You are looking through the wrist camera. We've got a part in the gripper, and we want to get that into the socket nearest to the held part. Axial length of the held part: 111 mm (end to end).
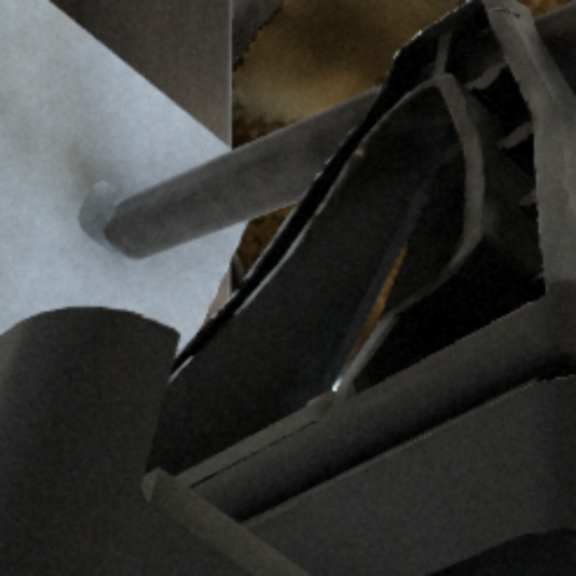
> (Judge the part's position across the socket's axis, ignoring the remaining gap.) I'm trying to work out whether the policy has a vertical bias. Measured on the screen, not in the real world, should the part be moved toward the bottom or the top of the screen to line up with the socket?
Top
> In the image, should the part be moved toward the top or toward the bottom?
Top
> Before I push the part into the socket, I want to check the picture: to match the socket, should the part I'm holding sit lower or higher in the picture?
higher
